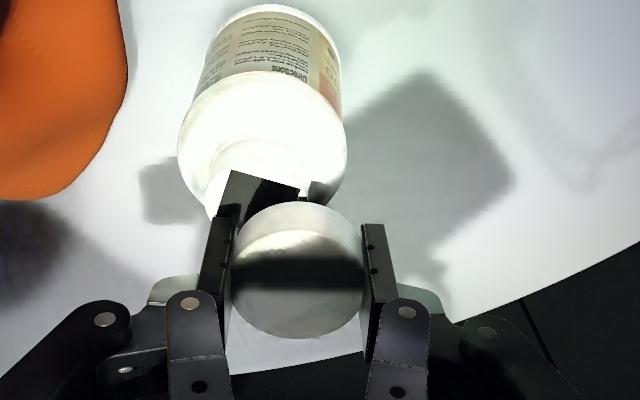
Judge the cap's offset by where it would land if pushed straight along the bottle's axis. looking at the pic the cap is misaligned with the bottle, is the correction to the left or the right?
to the left
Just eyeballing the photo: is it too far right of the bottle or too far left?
It's too far right.
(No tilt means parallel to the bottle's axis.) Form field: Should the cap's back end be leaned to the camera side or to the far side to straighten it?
The back end should be leaned 7° to the far side.
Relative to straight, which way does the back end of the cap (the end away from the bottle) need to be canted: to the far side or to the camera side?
Far side
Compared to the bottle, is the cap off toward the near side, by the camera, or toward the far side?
Toward the far side, 12.9 mm.
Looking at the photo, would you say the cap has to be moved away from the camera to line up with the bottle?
No
